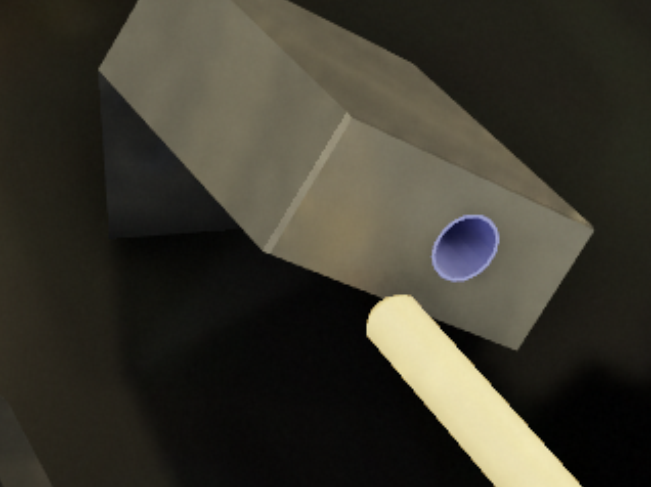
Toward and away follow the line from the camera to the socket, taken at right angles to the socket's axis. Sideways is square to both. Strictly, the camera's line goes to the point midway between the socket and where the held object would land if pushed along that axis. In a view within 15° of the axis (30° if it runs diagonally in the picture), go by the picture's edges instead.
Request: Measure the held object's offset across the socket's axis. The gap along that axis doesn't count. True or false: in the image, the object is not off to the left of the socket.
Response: False
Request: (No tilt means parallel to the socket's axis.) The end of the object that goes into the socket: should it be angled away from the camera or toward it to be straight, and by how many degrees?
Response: Away from the camera, 18.1°
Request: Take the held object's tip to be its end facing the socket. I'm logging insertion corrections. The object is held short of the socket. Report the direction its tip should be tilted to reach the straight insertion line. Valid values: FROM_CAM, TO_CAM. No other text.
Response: FROM_CAM
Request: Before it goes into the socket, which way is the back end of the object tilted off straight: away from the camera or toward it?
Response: The back end is tilted 18.1° away from the camera.
